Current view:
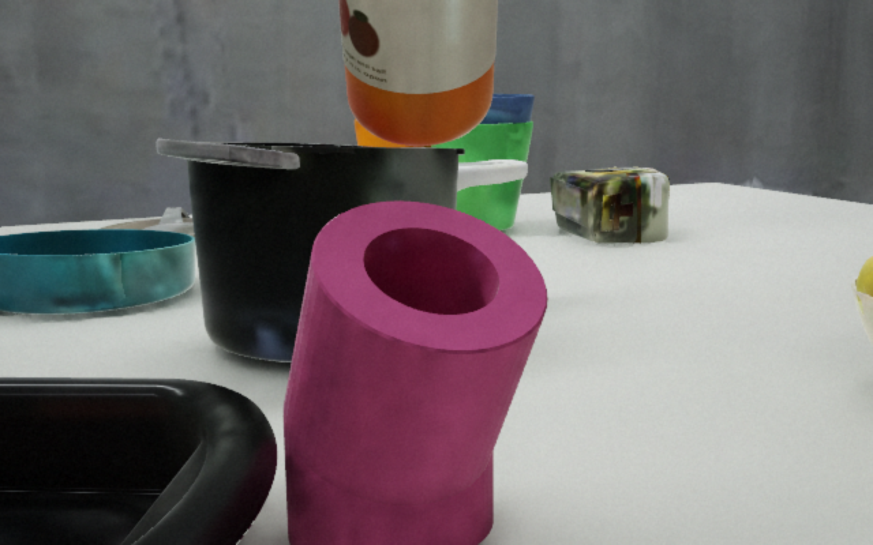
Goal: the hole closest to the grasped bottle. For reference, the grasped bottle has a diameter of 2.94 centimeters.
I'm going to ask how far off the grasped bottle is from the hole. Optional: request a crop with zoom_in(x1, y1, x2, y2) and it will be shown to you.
zoom_in(130, 0, 600, 470)
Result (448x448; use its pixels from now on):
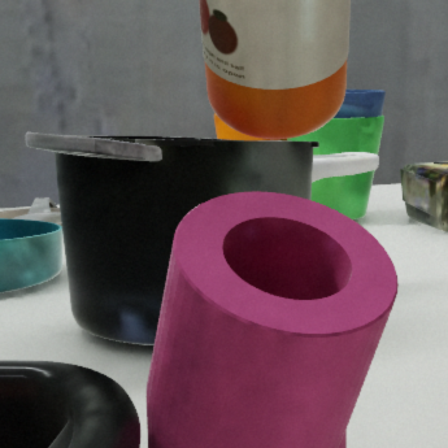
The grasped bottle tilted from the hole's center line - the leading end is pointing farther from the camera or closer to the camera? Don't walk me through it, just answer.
Farther
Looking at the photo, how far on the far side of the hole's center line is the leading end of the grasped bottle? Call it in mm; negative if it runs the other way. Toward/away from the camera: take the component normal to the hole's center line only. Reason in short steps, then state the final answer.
Leading end at (277, 110), hole at (288, 256)
Gap along the axis ≈ 34.3 mm
Pushed straight in, it lands at (246, 237)
Its miss has a component of 7.6 px farther from the camera
Scale that way ≈ 2.51 px/mm
Offset = 7.6 / 2.51 = 3.0 mm
So: 3.0
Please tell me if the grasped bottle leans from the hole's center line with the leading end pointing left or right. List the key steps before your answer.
Leading end at (277, 110)
20 mm back along its center line: (275, 26)
If it were straight, that would be at (298, 23)
The difference has a component of 21.3 px left
At about 5.03 px/mm, that's 21.3 / 5.03 = 4.2 mm
Its rear end leans asin(4.2 / 20) = 12° that way, so its leading end points right
So: Right
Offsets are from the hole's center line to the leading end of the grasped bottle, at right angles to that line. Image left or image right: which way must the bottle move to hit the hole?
Image right
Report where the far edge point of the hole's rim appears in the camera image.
(296, 220)
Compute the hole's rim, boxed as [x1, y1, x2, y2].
[222, 217, 352, 300]
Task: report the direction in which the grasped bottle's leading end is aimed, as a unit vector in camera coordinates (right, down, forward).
[0.01, 0.73, 0.69]
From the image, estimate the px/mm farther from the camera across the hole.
2.5
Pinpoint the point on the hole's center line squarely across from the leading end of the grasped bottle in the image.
(323, 129)
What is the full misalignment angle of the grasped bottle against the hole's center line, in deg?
15°
